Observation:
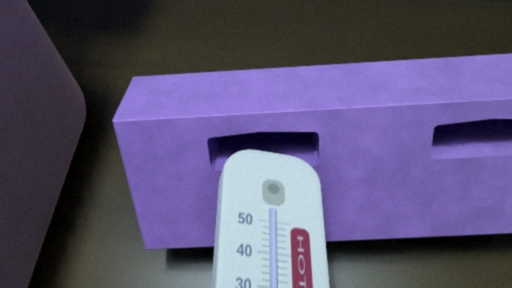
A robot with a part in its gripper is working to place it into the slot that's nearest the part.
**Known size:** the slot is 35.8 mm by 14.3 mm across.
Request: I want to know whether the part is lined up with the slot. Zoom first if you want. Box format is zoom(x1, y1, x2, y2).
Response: zoom(140, 48, 380, 288)
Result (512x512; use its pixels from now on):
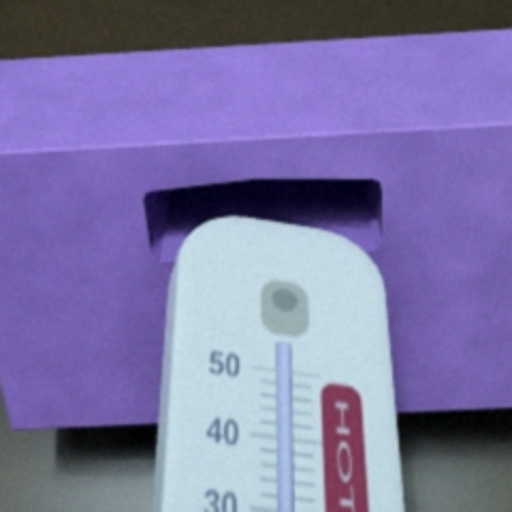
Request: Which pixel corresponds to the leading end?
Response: (276, 237)
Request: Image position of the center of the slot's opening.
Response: (263, 218)
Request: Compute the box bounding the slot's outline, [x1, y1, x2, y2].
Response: [144, 178, 381, 261]
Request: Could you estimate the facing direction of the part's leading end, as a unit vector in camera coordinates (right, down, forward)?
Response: [0.01, -0.75, 0.66]
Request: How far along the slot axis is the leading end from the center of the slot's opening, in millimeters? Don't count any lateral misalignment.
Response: 2.9 mm
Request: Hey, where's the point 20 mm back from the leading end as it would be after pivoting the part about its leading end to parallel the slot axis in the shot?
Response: (277, 321)
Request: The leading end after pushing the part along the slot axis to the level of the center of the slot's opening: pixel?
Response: (276, 227)
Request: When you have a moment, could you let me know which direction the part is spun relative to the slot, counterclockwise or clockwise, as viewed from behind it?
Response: Clockwise
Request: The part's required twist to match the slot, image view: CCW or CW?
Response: CCW
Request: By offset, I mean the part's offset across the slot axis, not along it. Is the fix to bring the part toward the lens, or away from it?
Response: Toward the lens, 1.6 mm.
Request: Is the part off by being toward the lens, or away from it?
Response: Away from the lens, 1.6 mm.
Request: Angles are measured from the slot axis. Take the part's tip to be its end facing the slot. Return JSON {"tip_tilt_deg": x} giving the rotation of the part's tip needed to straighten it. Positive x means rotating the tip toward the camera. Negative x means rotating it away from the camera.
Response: {"tip_tilt_deg": -16}
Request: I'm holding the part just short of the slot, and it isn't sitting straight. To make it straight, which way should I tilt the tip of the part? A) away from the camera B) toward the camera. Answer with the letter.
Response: A
